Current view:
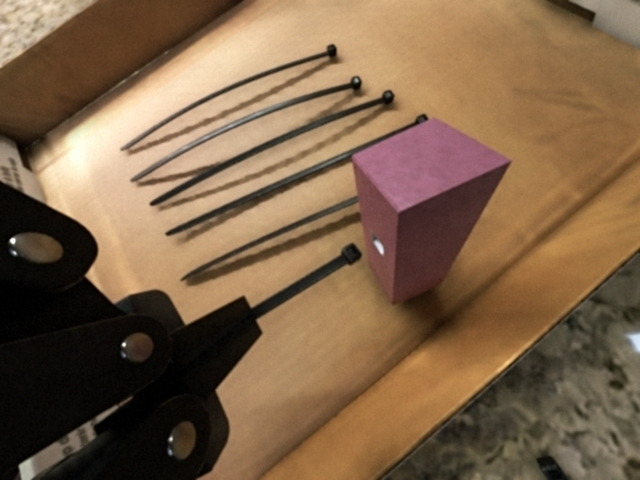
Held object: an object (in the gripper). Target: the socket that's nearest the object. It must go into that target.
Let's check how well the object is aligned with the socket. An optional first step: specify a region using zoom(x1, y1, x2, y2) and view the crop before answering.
zoom(280, 190, 410, 320)
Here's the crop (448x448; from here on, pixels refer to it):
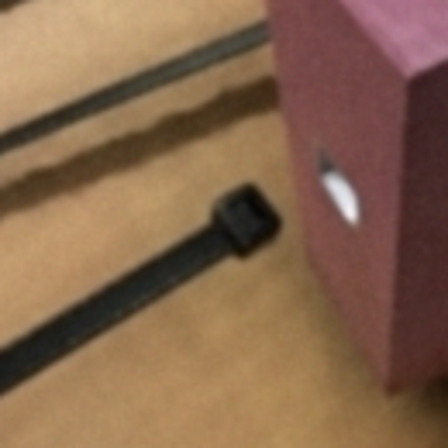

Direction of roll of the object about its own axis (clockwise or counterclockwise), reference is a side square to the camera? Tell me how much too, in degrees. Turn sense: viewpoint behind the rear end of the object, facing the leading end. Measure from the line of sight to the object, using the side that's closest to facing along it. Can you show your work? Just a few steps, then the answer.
Across its leading end, its midline runs from (252, 183) to (286, 231)
Square to the camera, that would run from (253, 181) to (284, 233)
So it's rolled about 16° counterclockwise
=> 16 degrees counterclockwise

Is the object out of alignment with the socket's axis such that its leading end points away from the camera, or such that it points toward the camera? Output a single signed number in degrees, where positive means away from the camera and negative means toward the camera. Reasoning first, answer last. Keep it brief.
If it were straight, the object would be seen about 83° from end-on
It's seen about 74° from end-on
Its rear end leans 83 - 74 = 9° toward the camera, so its leading end points away from the camera
=> 9

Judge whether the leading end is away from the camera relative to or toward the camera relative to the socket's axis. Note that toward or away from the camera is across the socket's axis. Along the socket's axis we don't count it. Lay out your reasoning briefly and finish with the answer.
Leading end at (268, 207), socket at (335, 184)
Gap along the axis ≈ 6.8 mm
Pushed straight in, it lands at (319, 184)
Its miss has a component of 14.3 px away from the camera
Scale that way ≈ 1.88 px/mm
Offset = 14.3 / 1.88 = 7.6 mm
=> Away

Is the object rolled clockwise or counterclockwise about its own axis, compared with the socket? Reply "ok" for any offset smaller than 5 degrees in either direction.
Clockwise

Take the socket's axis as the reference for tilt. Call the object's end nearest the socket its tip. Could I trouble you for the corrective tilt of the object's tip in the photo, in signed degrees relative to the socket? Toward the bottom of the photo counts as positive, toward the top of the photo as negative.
+6°

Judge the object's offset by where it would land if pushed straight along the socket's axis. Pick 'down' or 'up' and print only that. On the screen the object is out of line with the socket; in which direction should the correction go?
down

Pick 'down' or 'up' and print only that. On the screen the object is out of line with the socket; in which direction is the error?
up

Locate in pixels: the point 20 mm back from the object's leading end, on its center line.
(126, 289)

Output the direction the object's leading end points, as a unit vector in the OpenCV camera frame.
[0.87, -0.48, 0.14]

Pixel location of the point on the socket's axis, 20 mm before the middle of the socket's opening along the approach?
(171, 259)

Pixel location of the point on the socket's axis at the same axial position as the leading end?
(280, 210)

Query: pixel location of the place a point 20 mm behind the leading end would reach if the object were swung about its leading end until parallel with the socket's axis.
(119, 274)
